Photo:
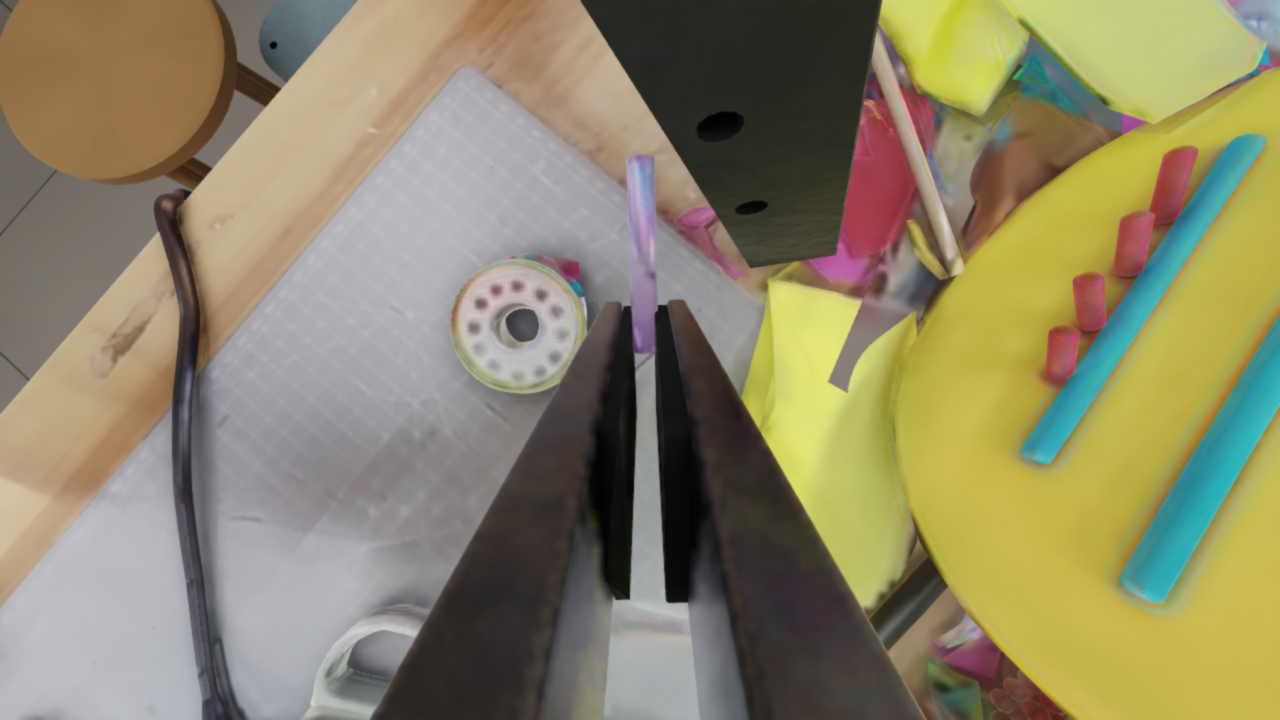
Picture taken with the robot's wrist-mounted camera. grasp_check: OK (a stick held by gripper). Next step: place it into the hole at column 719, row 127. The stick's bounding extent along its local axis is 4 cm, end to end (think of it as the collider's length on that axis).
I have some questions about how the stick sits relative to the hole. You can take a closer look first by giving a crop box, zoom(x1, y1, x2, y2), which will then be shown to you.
zoom(470, 30, 840, 400)
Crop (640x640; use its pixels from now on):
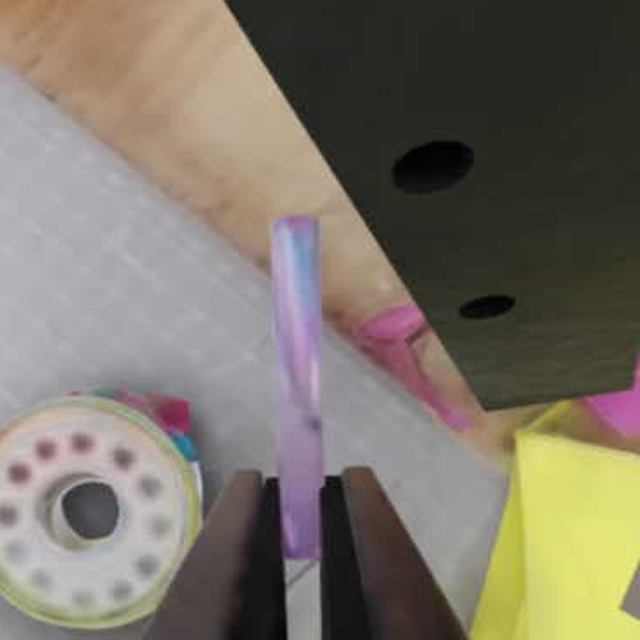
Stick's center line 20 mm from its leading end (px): x=299, y=393

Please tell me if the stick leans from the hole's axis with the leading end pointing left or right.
Right
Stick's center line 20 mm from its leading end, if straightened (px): x=302, y=386
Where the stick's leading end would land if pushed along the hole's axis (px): x=293, y=196

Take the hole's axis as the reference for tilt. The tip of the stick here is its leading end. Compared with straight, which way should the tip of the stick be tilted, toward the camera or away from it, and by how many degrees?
Away from the camera, 11°
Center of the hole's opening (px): x=431, y=169
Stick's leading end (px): x=294, y=222

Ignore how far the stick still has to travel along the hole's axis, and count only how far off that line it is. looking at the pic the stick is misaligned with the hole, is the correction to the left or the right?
to the right

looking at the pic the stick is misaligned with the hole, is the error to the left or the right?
to the left

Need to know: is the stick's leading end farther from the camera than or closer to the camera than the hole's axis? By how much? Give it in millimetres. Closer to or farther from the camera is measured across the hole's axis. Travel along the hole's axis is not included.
1.9 mm farther
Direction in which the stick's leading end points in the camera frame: [-0.03, -0.99, -0.14]
